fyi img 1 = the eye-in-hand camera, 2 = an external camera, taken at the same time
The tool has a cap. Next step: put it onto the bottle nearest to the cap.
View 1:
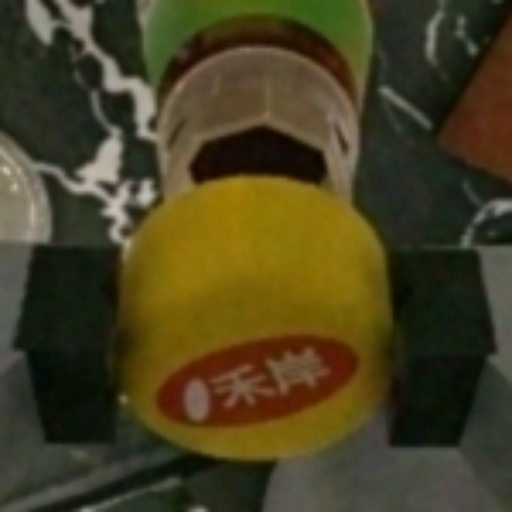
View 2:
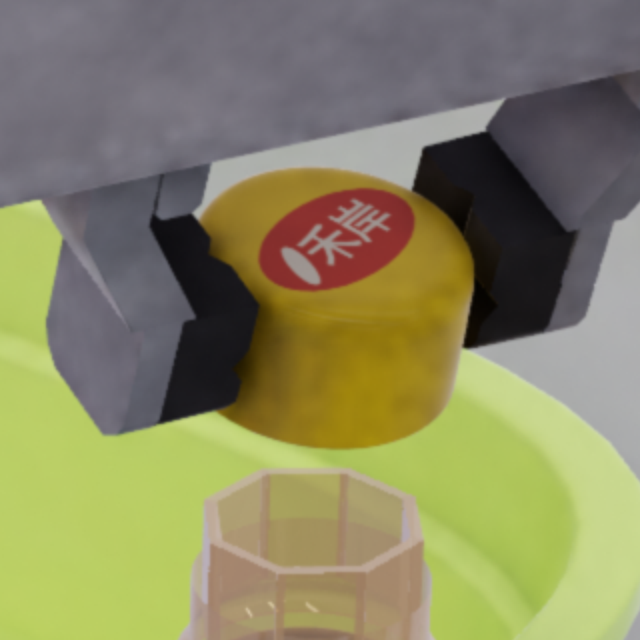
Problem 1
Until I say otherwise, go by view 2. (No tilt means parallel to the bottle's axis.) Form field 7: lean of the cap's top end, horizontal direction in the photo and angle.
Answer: Right, 6°
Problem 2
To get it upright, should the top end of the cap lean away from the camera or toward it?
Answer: away
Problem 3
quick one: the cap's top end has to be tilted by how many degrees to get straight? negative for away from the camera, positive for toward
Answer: -9°
